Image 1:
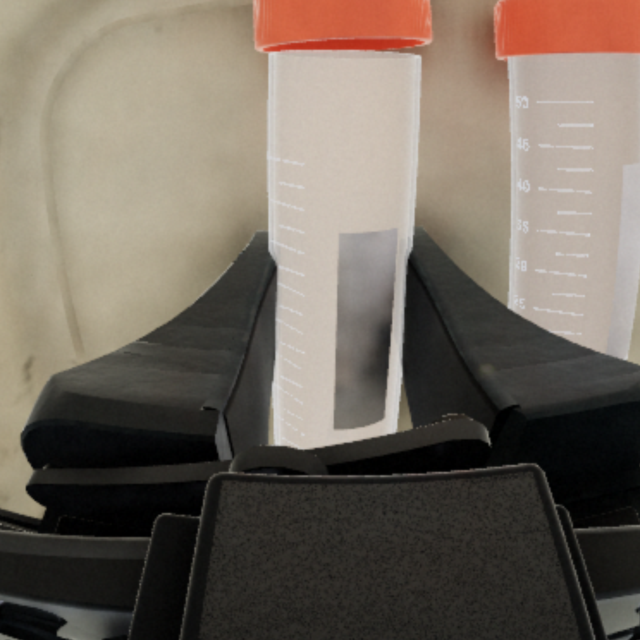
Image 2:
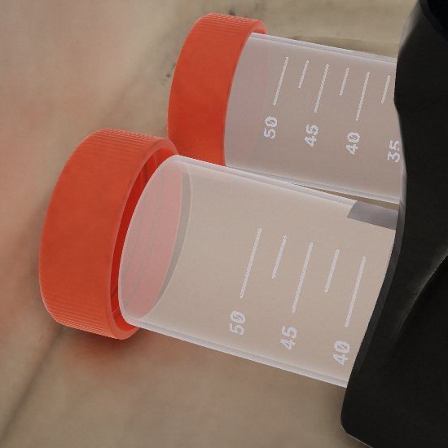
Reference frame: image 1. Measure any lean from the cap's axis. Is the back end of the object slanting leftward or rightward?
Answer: It slants leftward.
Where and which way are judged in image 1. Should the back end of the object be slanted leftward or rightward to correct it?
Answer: It should be slanted rightward.
